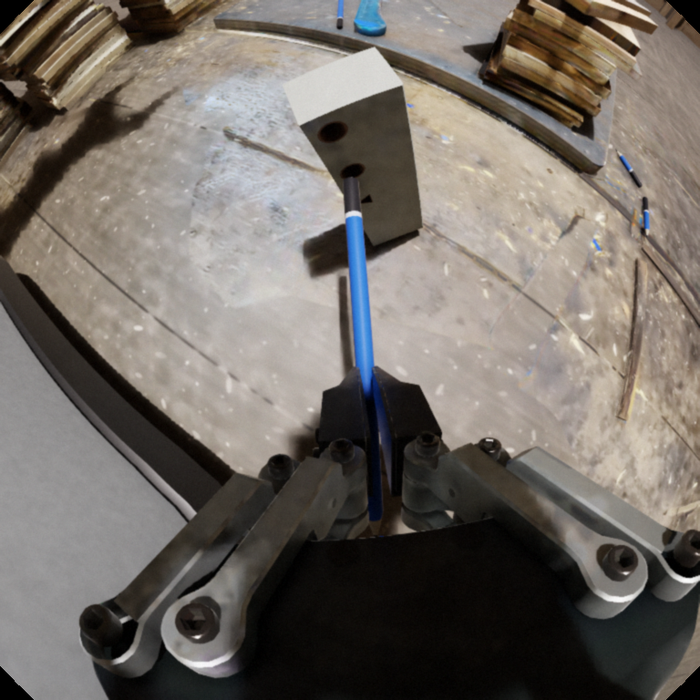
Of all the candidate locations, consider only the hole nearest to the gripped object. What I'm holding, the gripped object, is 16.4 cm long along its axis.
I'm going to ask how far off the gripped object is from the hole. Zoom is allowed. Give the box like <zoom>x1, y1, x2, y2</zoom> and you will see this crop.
<zoom>290, 140, 390, 240</zoom>
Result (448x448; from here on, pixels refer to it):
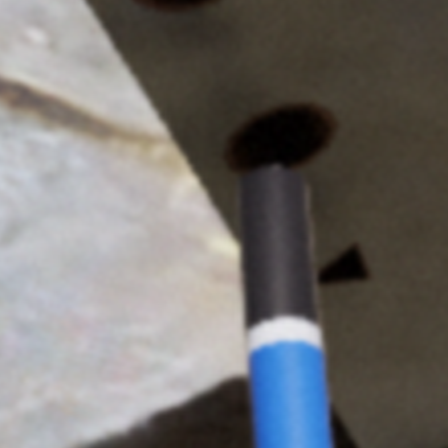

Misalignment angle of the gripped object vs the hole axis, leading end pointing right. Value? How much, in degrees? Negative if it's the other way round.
14.3

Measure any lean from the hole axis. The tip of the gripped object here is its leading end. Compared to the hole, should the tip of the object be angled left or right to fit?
Left.

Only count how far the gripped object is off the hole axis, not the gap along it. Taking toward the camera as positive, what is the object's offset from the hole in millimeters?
2.7 mm

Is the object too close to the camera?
Yes.
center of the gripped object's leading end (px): [270, 175]
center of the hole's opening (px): [280, 141]
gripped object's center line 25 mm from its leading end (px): [287, 379]
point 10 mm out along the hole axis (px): [311, 210]
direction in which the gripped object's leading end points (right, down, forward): [-0.07, -0.99, 0.09]
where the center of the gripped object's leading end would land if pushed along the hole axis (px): [253, 137]
